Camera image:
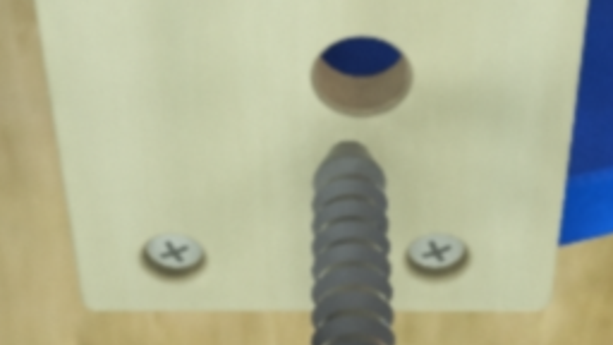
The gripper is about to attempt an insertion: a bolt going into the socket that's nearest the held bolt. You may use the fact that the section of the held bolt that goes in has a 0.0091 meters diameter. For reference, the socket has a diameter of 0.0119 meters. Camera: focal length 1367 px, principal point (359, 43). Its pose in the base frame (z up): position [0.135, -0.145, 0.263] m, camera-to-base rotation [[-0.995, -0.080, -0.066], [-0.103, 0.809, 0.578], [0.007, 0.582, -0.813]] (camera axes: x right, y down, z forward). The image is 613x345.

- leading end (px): (348, 156)
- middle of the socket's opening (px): (361, 78)
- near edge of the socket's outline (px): (361, 39)
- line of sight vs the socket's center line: 37.0°
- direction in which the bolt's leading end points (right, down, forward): [-0.02, -0.64, 0.77]
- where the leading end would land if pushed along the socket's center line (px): (348, 106)
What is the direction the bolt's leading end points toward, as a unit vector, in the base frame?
[0.02, -0.07, -1.00]
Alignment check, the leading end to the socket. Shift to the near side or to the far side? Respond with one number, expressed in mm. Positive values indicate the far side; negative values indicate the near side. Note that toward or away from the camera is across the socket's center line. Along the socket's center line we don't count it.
-4.6
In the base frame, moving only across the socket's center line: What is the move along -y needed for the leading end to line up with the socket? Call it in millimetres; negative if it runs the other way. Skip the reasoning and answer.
4.7
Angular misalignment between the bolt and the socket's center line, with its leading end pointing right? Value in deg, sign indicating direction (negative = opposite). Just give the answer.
-1.0
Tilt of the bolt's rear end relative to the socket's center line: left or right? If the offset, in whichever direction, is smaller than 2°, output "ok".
ok
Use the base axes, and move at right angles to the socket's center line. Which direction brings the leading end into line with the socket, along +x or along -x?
-x
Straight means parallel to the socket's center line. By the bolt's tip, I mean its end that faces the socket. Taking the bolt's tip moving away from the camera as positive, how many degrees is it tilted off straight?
-3.9°
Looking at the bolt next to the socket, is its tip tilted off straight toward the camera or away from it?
Its tip is tilted off toward the camera.
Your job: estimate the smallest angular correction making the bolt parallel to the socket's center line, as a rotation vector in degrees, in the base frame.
[4, 1, 0]
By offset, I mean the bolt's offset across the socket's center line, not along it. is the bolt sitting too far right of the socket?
no
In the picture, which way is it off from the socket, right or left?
left
